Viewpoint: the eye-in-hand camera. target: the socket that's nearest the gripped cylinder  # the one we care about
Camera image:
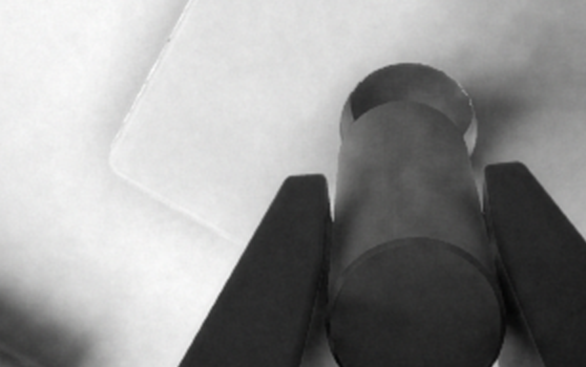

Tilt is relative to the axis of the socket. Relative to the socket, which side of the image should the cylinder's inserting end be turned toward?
Right
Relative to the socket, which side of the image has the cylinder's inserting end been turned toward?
Left
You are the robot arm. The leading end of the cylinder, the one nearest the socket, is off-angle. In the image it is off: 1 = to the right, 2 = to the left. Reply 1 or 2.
2
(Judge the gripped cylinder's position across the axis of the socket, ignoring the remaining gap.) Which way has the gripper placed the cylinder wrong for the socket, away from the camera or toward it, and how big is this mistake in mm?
Away from the camera, 3 mm.
